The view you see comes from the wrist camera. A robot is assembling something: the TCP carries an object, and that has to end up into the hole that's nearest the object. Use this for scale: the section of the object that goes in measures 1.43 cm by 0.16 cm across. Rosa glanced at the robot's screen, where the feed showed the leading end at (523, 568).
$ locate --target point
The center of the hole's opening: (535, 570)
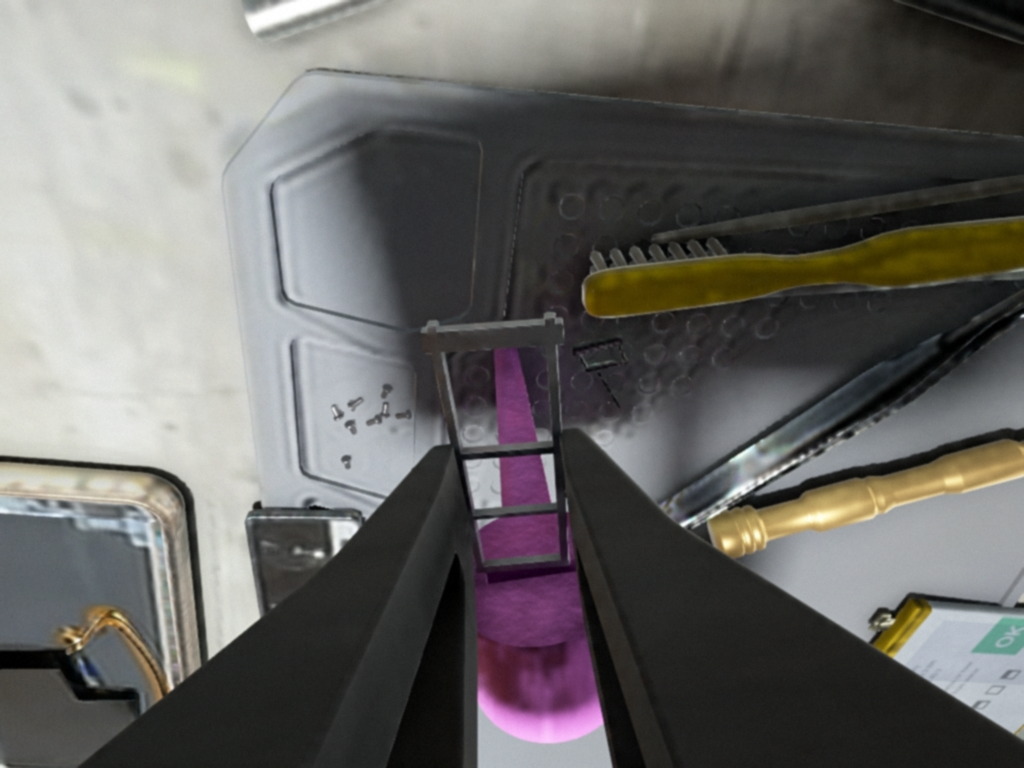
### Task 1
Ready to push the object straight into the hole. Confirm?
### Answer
Not yet. Twist the object 7 degrees counterclockwise, as seen from its rear end. Shift the object 1.8 mm right. Then guide it straight in.
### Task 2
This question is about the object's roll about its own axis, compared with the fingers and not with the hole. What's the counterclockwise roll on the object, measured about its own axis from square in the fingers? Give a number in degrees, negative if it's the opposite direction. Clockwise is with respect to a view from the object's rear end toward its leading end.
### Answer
-5
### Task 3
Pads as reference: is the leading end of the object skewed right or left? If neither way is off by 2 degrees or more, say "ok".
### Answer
ok
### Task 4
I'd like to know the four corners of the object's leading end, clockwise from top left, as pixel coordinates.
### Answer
(476, 566), (570, 563), (570, 571), (475, 574)
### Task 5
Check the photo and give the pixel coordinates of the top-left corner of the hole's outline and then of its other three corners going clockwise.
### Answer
(485, 571), (583, 557), (586, 569), (486, 584)
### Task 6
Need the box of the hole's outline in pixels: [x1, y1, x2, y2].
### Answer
[485, 557, 586, 584]
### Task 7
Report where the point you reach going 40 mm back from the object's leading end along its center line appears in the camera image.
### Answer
(490, 336)
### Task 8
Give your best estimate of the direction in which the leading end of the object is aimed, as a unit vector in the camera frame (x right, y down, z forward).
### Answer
[0.11, 0.83, 0.55]
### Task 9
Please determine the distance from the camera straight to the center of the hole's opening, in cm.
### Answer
10.9 cm
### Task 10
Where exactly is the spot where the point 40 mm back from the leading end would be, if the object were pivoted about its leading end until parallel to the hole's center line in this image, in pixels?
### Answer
(485, 338)
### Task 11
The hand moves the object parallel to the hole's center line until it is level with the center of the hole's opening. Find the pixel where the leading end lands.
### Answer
(524, 573)
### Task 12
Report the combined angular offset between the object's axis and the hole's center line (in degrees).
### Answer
1 degree
